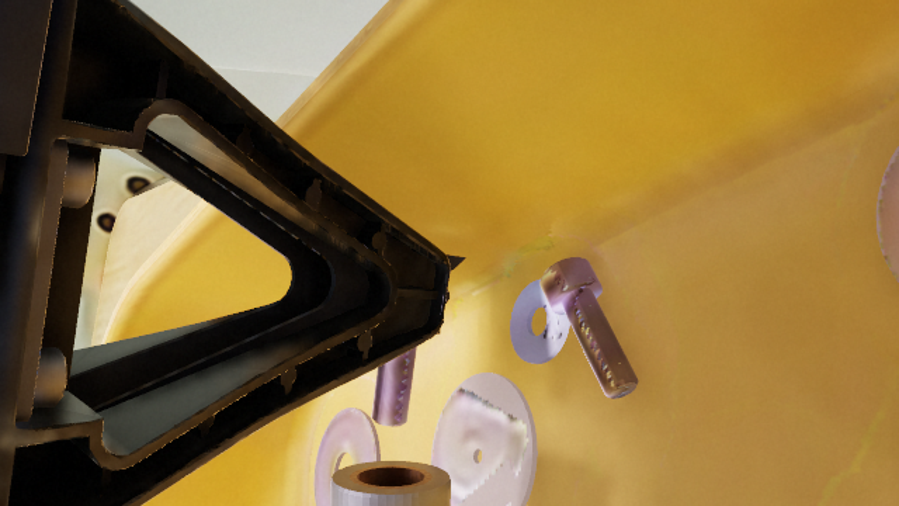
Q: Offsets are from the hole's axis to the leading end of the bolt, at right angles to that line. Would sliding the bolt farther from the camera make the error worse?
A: Yes
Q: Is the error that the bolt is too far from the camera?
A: Yes
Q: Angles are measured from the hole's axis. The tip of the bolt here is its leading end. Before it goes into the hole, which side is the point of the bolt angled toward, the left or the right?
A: It's angled toward the left.
